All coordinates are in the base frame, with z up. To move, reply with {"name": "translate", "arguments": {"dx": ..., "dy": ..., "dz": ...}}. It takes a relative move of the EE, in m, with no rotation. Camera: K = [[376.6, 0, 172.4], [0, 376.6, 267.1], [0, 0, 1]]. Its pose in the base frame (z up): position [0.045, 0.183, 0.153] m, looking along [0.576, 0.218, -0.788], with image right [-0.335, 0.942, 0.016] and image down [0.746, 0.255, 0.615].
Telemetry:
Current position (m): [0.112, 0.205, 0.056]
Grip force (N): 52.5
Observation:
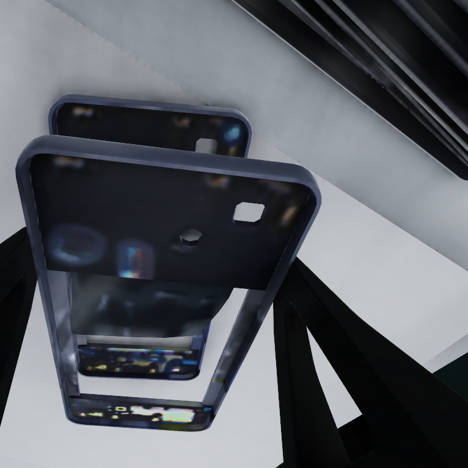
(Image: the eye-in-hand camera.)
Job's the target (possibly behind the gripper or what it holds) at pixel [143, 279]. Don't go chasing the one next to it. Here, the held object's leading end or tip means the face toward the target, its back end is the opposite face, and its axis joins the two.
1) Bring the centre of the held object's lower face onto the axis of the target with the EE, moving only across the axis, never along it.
{"name": "translate", "arguments": {"dx": 0.006, "dy": -0.003, "dz": 0.000}}
